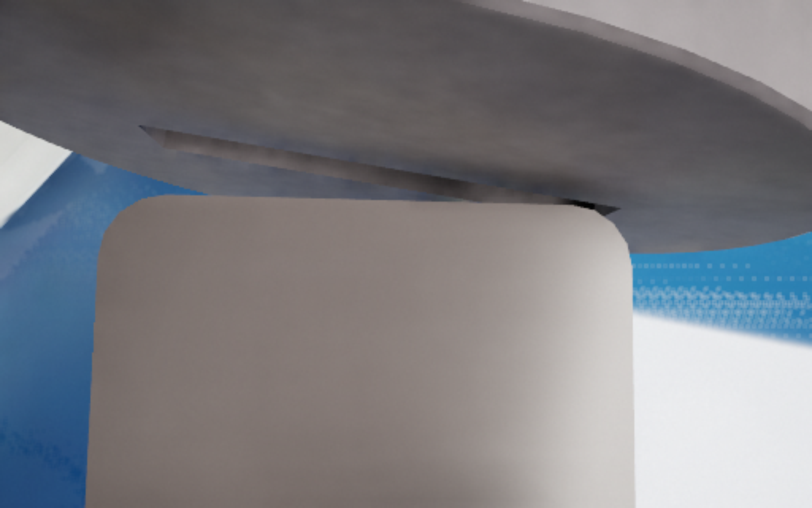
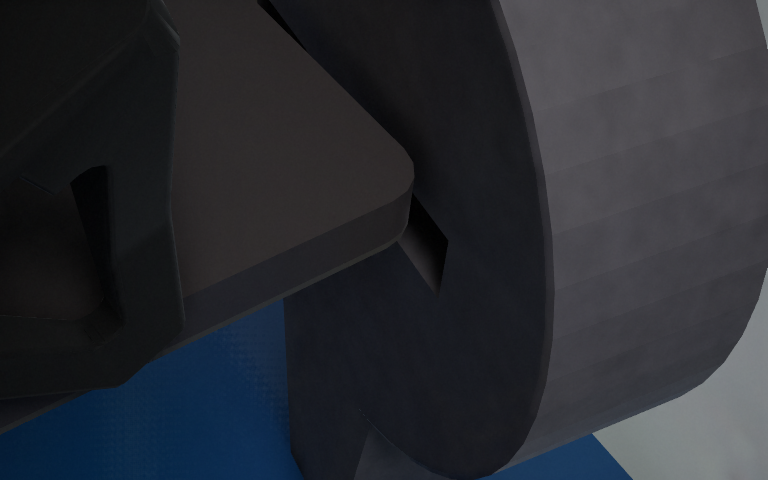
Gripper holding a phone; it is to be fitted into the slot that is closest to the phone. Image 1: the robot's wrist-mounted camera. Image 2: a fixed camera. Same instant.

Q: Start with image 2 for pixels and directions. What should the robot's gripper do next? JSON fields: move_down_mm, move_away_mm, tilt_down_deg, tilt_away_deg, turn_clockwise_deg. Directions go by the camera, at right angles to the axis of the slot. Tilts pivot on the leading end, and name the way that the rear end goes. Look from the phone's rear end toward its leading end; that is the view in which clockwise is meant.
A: {"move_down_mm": 11.3, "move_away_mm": 9.8, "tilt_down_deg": -6, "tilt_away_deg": 6, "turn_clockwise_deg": -1}
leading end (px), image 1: [372, 205]
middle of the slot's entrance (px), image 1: [382, 176]
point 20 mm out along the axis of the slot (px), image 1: [363, 290]
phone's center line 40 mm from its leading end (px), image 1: [367, 476]
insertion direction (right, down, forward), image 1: [0.16, -0.98, 0.11]
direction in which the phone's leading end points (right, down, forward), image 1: [0.01, -1.00, 0.09]
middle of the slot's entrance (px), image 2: [341, 130]
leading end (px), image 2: [306, 77]
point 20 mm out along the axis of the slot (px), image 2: [246, 157]
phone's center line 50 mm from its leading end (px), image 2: [55, 176]
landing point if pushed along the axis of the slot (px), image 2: [344, 67]
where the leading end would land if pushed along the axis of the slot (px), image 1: [380, 155]
